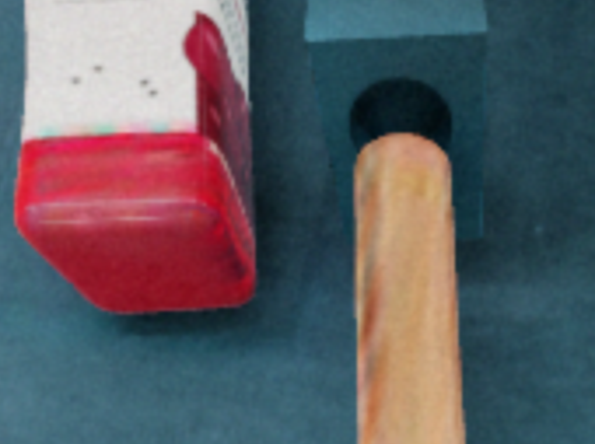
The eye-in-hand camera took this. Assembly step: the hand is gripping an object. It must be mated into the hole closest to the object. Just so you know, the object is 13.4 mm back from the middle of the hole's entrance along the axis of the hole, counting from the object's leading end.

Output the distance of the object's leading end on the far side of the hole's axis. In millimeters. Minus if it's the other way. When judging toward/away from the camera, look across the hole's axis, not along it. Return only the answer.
1.7

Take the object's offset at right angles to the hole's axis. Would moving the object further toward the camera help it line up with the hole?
Yes

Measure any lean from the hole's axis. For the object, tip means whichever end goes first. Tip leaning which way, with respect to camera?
Toward the camera.

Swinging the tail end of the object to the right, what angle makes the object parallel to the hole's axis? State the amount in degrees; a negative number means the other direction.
0

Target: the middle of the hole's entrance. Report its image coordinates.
(400, 127)

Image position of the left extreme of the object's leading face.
(355, 165)

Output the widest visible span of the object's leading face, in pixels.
93

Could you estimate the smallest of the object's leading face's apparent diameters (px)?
64

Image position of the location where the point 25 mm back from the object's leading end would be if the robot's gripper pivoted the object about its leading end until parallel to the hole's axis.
(404, 231)

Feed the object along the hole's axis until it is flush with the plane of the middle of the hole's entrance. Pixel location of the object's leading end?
(401, 133)

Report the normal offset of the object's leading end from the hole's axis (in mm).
1.7
